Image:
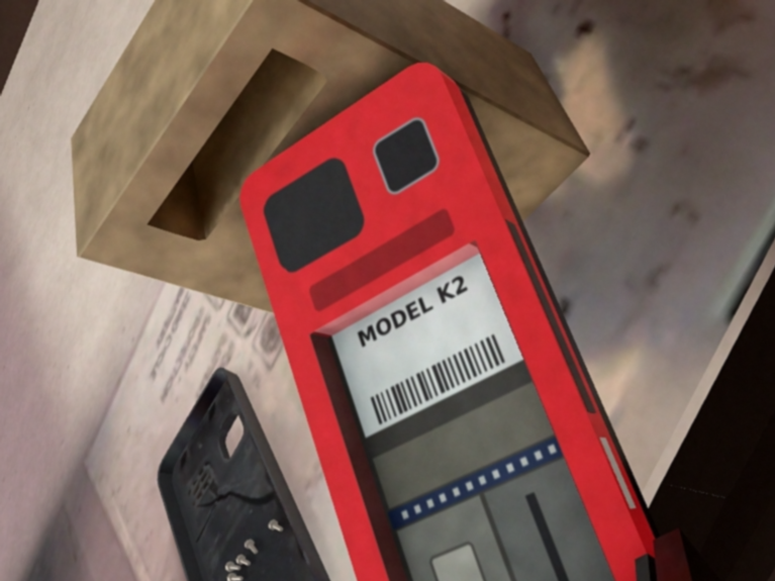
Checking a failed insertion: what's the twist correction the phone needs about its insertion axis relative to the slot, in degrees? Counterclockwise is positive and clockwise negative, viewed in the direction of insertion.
14°
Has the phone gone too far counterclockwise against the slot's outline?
No
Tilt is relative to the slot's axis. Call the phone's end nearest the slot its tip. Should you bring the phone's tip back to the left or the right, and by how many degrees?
The right, 3°
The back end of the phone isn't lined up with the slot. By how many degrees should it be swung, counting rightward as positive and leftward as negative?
-3°
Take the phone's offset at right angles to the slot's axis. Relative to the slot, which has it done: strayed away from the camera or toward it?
toward
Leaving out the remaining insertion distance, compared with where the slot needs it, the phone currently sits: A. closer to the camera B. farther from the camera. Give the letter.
A
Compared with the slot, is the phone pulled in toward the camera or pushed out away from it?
Pulled in
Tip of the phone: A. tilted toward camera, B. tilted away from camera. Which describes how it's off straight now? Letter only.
A
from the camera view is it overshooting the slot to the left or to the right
to the right
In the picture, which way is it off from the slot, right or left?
right
